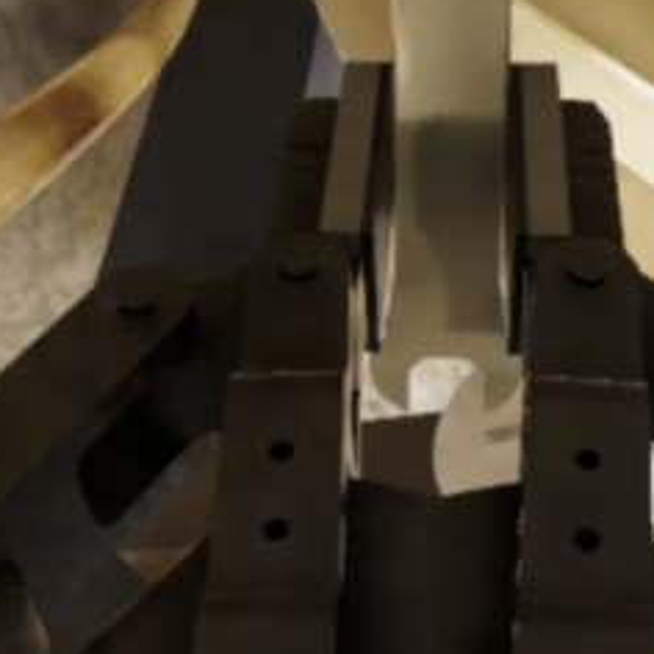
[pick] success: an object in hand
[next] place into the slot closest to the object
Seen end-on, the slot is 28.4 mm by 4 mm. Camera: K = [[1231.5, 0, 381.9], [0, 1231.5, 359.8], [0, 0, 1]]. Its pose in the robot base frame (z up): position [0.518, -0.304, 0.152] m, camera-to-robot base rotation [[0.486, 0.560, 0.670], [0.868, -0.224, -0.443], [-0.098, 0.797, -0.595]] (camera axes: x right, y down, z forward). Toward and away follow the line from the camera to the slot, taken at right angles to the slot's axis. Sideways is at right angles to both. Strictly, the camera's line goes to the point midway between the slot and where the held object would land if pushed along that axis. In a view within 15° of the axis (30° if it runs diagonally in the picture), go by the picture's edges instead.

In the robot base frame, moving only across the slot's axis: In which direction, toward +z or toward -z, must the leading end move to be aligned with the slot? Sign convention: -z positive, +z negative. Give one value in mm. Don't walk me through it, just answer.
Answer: 18.7
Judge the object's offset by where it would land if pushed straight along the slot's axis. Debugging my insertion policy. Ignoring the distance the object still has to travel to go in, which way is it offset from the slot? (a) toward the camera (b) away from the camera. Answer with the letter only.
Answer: a
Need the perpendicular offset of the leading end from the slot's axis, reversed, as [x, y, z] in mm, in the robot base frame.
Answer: [0.0, 3.5, -18.7]
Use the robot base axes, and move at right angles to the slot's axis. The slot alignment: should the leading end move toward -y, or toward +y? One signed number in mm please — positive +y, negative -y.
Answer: 3.5
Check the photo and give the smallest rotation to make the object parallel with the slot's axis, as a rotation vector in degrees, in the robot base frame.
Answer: [0, 5, 27]
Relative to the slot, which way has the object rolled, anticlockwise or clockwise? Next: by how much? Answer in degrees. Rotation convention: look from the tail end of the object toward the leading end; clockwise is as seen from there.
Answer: 2° anticlockwise
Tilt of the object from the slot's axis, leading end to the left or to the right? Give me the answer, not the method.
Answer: Left
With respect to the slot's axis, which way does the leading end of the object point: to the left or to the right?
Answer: Left
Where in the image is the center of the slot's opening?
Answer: (544, 423)
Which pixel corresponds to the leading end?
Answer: (446, 407)
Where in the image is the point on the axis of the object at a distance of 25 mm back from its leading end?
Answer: (447, 313)
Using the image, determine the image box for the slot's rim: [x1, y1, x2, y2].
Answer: [483, 400, 608, 446]
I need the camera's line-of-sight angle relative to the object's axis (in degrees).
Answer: 39
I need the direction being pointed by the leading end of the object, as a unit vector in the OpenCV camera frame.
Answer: [0.03, 0.66, 0.75]
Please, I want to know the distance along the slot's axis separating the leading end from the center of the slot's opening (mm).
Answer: 36.3
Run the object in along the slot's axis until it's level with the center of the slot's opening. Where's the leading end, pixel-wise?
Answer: (526, 503)
